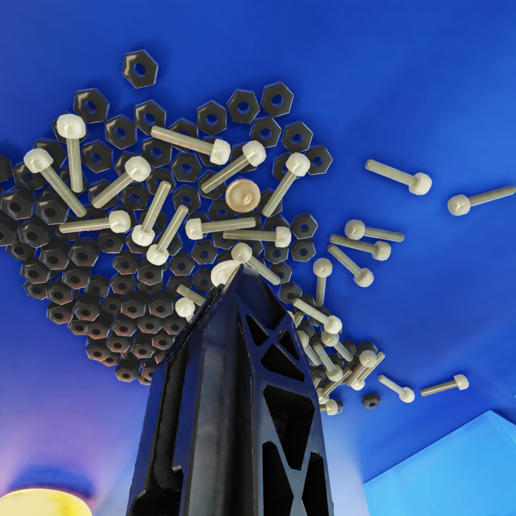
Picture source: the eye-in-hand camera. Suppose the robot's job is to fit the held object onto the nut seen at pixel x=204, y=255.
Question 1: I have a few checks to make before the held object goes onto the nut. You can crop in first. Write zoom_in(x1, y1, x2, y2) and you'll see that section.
zoom_in(170, 190, 310, 330)
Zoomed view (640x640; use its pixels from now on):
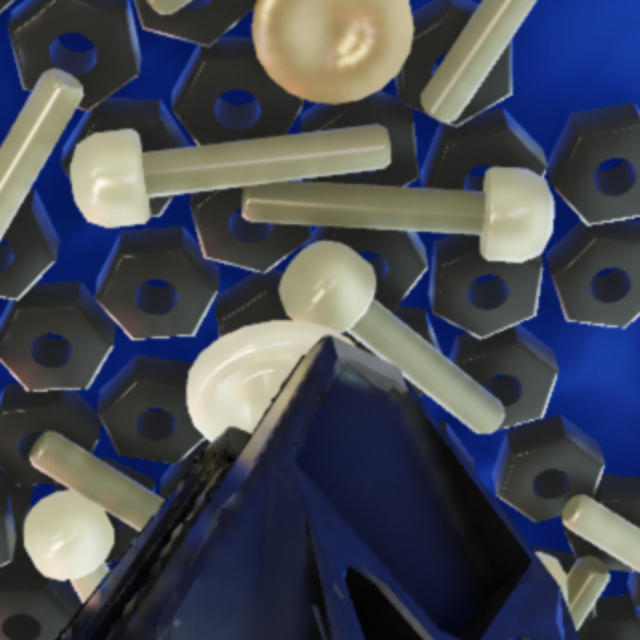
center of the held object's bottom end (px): [277, 381]
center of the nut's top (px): [156, 297]
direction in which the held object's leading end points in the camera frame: [-0.14, -0.73, 0.67]
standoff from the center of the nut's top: 1.03 cm
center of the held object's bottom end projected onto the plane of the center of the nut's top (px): [275, 294]

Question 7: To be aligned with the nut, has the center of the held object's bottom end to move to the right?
no

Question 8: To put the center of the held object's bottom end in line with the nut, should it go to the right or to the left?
left

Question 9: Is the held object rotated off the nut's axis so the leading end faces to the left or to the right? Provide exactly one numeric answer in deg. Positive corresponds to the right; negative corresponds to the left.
-5

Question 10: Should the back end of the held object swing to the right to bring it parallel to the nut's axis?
no

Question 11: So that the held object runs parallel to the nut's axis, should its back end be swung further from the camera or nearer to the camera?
nearer
